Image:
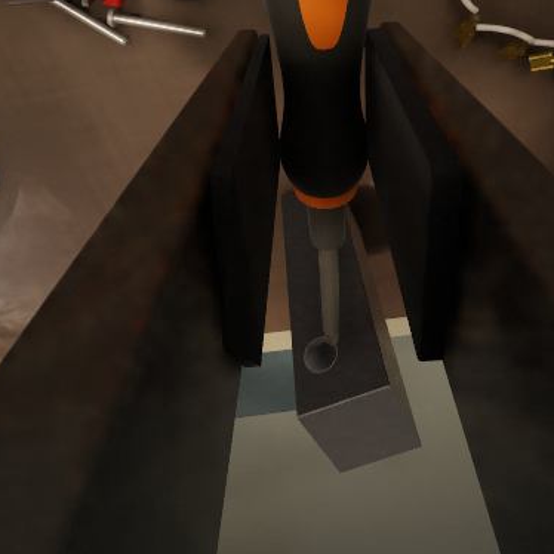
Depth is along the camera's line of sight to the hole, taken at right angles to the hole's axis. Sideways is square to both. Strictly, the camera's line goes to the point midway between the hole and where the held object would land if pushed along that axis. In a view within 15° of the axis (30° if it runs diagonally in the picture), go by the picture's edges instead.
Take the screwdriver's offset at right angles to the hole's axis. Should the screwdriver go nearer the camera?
No
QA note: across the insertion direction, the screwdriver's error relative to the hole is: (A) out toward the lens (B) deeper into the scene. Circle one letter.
A
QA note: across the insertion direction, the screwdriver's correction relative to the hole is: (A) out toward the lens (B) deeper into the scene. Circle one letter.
B
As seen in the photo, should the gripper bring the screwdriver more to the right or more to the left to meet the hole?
It should bring it more to the left.
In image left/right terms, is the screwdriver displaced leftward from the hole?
No
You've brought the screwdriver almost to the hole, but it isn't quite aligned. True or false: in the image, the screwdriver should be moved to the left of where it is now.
True
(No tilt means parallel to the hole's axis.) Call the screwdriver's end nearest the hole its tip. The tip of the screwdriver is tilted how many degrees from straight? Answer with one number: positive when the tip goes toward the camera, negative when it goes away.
-10°
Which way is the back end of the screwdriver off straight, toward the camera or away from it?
Toward the camera, by 10°.
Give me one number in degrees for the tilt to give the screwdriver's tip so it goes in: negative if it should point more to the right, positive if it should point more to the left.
-15°
